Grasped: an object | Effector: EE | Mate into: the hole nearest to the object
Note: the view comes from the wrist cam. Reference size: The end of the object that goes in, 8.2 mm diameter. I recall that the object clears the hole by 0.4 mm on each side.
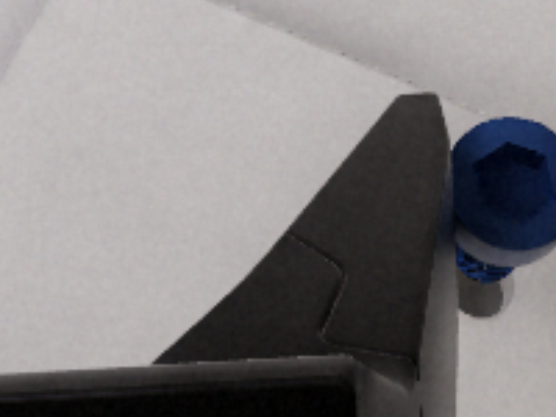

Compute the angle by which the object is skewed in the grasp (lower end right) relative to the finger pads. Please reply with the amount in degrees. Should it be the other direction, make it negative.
-2

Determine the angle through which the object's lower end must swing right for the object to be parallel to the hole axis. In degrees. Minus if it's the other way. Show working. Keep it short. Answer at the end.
Lower end at [484, 246]
20 mm back along its center line: [504, 202]
If it were straight, that would be at [502, 213]
The difference has a component of 2.4 px right
At about 10.23 px/mm, that's 2.4 / 10.23 = 0.2 mm
Its tail end leans asin(0.2 / 20) = 1° that way, so its lower end points left
=> +1

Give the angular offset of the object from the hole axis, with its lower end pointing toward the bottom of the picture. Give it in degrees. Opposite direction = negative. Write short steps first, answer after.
Lower end at [484, 246]
20 mm back along its center line: [504, 202]
If it were straight, that would be at [502, 213]
The difference has a component of 11.2 px toward the top of the picture
At about 10.17 px/mm, that's 11.2 / 10.17 = 1.1 mm
Its tail end leans asin(1.1 / 20) = 3° that way, so its lower end points toward the bottom of the picture
=> +3

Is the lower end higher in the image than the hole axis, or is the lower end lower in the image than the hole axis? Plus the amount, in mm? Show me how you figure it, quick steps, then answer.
Lower end at [484, 246], hole at [480, 283]
Gap along the axis ≈ 24.8 mm
Pushed straight in, it lands at [468, 275]
Its miss has a component of 7.6 px toward the top of the picture
Scale that way ≈ 7.57 px/mm
Offset = 7.6 / 7.57 = 1.0 mm
=> 1.0 mm higher
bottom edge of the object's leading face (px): [487, 283]
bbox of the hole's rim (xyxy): [446, 249, 514, 317]
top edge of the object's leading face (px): [482, 210]
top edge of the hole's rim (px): [478, 249]
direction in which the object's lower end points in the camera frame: [0.05, 0.42, 0.91]
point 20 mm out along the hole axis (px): [494, 261]
